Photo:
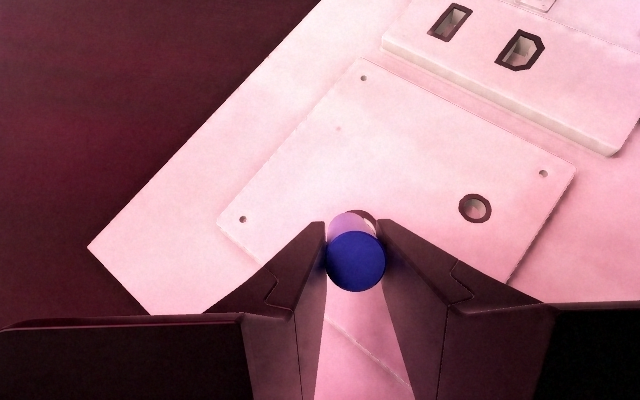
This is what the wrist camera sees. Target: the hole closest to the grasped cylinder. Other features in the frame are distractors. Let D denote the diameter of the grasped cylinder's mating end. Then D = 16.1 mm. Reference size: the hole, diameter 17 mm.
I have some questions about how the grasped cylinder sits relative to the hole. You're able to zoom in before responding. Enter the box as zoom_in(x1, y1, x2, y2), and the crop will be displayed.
zoom_in(260, 130, 440, 310)
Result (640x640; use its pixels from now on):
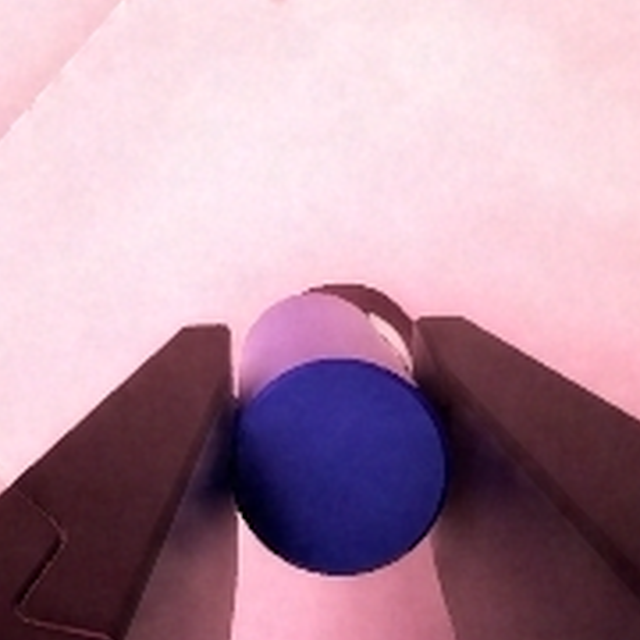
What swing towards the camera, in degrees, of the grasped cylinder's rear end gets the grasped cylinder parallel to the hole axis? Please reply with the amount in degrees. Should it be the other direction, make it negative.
-25
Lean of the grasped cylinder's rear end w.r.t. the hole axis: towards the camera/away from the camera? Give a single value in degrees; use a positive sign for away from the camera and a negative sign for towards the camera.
-25
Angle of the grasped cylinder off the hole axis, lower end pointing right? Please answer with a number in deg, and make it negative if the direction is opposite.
-1
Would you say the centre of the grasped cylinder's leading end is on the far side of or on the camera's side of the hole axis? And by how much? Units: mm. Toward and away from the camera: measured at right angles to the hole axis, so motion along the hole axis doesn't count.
Camera's side, 0.2 mm
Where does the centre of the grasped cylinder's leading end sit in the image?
(312, 364)
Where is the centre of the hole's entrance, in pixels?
(338, 374)
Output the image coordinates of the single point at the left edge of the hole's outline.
(266, 390)
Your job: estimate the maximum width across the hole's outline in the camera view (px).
147 px
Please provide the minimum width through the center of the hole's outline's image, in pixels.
141 px
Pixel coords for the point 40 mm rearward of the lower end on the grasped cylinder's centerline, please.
(331, 438)
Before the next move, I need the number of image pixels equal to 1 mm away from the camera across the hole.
8.3
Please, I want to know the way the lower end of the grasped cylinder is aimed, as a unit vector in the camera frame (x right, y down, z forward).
[0.04, -0.06, 1.00]
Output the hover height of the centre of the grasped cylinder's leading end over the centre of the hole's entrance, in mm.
7.4 mm
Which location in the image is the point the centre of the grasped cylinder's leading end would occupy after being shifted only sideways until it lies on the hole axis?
(335, 357)
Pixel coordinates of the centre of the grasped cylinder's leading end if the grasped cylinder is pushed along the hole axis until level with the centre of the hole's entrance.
(317, 381)
